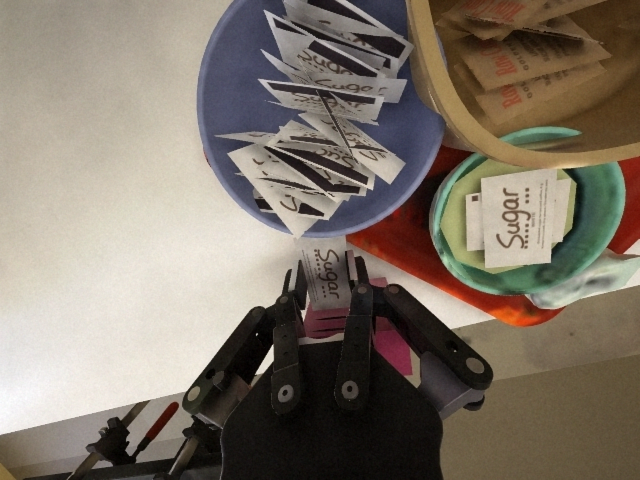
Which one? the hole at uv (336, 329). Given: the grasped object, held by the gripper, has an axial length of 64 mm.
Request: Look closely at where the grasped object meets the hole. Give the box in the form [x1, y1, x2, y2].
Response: [250, 200, 400, 350]
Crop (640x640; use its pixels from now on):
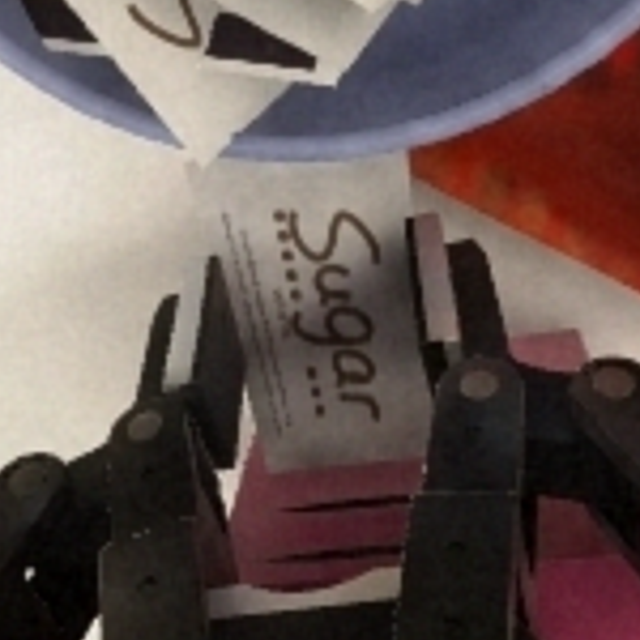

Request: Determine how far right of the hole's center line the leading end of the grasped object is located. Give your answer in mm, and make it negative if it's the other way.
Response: -0.5

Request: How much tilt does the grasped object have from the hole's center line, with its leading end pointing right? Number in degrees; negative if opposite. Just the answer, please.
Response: -1.2

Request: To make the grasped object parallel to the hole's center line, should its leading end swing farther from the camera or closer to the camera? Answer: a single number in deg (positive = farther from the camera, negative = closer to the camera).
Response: 6.7

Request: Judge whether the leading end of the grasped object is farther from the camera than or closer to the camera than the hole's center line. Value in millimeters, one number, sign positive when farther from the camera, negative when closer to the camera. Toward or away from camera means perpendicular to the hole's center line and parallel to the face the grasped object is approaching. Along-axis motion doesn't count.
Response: 22.8

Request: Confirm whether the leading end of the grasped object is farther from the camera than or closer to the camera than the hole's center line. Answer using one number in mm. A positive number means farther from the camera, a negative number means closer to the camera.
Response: 22.8
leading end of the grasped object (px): (350, 464)
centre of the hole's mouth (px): (371, 551)
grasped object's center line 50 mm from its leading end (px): (305, 214)
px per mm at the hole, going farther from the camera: 3.8
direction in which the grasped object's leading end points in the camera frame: [0.18, 0.98, 0.11]
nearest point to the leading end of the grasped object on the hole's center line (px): (368, 536)
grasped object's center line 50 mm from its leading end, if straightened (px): (300, 222)
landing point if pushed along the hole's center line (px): (353, 477)
